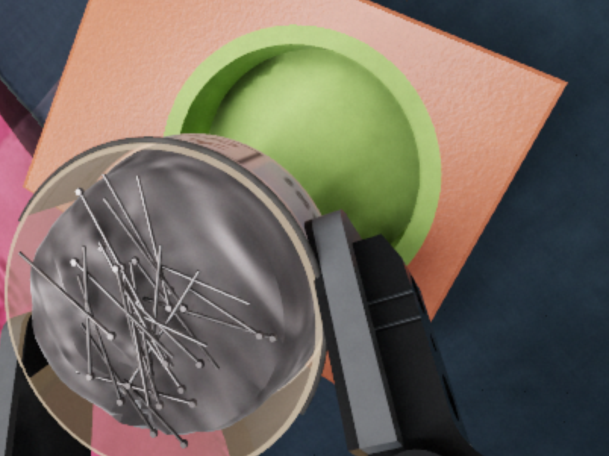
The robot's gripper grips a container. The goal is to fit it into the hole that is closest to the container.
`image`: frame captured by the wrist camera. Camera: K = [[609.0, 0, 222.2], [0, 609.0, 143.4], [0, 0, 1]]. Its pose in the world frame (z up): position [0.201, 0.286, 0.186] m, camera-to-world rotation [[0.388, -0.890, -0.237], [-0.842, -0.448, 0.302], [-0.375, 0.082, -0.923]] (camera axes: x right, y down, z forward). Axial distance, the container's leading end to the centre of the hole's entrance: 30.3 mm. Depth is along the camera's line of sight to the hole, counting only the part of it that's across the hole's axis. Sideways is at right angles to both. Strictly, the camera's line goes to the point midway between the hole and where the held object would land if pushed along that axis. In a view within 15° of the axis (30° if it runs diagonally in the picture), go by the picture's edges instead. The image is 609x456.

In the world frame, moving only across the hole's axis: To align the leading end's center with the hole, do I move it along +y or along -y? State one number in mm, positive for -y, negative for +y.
+2
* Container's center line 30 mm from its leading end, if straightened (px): (121,323)
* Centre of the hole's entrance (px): (288,170)
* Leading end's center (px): (197,272)
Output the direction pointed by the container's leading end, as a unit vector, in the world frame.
[-0.05, 0.09, -1.00]
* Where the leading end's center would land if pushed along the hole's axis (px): (246,239)
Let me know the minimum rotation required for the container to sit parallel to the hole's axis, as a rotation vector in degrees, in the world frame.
[-5, -3, 0]
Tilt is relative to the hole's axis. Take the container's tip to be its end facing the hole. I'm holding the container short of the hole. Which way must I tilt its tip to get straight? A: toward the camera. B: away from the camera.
A
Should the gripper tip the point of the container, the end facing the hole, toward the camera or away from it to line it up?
Toward the camera
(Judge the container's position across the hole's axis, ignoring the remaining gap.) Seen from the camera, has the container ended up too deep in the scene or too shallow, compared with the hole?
Too deep
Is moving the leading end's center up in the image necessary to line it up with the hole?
Yes
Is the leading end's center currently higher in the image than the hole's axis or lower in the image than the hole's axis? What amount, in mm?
Lower, 10 mm
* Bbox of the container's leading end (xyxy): [73, 133, 338, 407]
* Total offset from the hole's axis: 21 mm
